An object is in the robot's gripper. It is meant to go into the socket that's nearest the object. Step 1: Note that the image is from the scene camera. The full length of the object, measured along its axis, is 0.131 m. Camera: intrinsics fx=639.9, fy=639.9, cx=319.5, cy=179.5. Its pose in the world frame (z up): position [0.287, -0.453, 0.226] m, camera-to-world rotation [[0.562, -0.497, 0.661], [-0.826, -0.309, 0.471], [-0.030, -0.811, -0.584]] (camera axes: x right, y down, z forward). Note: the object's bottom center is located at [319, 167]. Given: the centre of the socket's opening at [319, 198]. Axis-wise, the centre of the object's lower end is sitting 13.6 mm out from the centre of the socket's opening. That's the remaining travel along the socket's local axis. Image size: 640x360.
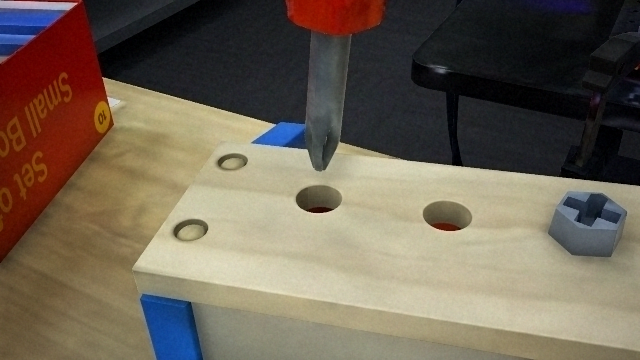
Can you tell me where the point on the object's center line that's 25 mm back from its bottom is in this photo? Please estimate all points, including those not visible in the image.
[325, 100]
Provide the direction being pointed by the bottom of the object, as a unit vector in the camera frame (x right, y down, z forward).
[-0.07, 0.73, 0.68]
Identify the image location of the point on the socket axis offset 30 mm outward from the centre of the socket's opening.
[315, 116]
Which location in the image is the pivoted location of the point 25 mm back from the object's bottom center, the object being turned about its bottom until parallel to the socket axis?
[316, 94]
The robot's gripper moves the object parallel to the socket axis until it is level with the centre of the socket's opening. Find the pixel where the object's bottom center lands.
[320, 203]
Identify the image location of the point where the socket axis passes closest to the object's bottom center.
[317, 163]
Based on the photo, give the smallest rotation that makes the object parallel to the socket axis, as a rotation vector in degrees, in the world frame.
[-9, 3, 0]
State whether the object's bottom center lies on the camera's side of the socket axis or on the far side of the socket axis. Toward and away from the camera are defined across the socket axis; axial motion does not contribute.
camera's side
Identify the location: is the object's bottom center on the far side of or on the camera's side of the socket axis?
camera's side
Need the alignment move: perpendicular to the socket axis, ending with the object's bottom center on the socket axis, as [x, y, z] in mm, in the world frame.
[1.8, 1.9, 0.0]
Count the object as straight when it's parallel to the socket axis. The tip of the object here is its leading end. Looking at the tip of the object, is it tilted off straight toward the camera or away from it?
Away
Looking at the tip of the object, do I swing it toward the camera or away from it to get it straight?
Toward
